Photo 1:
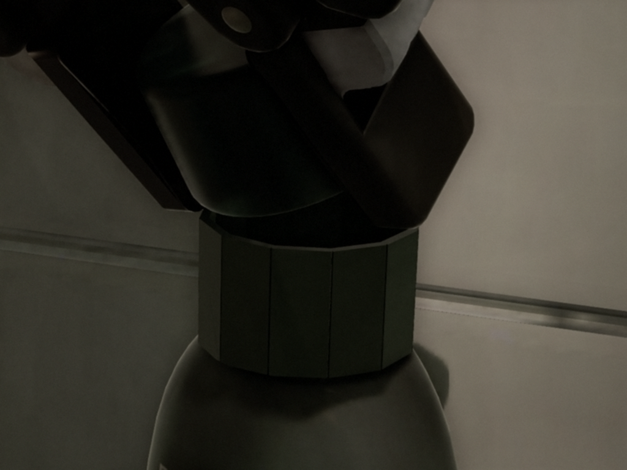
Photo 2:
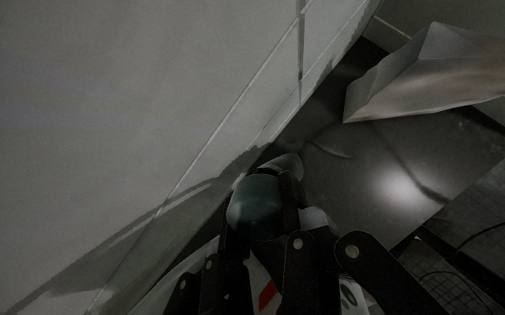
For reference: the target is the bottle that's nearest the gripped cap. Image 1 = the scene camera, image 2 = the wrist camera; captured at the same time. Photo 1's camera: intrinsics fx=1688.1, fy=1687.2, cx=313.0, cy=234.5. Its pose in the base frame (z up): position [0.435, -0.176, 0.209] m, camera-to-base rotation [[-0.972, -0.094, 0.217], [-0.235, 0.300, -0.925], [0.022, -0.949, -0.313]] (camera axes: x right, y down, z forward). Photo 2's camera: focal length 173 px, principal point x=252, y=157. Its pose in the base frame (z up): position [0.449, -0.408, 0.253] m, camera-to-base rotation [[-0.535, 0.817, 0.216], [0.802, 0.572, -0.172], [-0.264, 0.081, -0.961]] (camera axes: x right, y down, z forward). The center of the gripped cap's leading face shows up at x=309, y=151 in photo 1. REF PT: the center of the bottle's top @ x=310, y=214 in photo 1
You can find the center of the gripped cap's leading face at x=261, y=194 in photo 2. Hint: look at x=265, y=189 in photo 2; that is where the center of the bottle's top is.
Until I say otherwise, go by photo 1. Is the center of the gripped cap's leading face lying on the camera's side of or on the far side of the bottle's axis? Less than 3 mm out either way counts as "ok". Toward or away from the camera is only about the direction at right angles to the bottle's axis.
ok

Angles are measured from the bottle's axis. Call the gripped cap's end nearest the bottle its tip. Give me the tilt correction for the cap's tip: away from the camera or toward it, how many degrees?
Toward the camera, 14°

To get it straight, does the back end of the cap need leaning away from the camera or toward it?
Away from the camera

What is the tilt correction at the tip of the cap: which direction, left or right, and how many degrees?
Left, 23°

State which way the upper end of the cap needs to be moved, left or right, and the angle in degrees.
Right, 23 degrees
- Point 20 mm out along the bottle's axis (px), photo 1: x=313, y=82
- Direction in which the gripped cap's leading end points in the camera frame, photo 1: [0.38, 0.79, 0.49]
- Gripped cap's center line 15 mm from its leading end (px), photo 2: x=258, y=211
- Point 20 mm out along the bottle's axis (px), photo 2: x=258, y=198
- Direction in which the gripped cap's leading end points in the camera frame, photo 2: [0.17, -0.52, 0.84]
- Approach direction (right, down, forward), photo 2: [0.26, -0.08, 0.96]
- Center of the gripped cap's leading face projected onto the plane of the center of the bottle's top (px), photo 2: x=264, y=190
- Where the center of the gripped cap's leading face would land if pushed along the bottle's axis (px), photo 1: x=308, y=214

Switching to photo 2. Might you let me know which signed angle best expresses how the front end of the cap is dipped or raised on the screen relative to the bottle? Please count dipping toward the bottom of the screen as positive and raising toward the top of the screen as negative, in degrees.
-27°

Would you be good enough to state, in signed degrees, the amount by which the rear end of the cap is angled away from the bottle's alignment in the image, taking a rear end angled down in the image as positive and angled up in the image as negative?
+27°
